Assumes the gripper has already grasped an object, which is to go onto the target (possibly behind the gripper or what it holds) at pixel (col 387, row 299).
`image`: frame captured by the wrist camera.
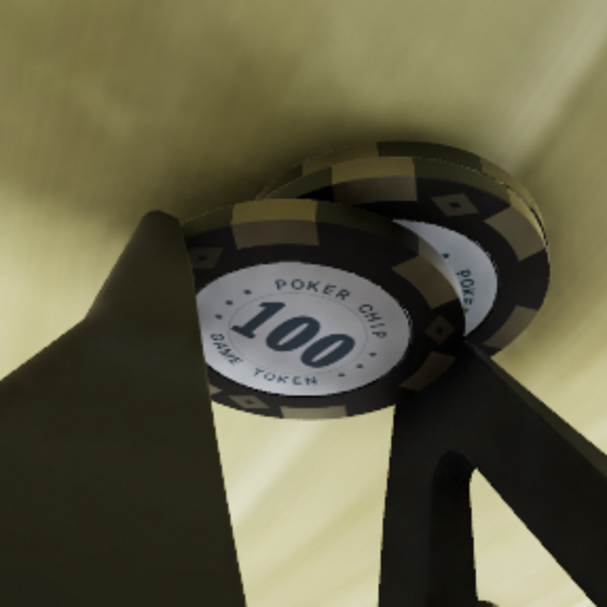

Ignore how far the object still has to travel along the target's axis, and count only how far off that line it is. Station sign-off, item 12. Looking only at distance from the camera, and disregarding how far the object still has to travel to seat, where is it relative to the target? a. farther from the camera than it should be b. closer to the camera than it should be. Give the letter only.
a

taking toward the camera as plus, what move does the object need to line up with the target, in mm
+1.8 mm

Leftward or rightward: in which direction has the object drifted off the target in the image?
Leftward

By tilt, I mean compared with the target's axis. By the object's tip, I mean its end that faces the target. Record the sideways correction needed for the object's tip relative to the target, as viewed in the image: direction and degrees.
Left, 2°
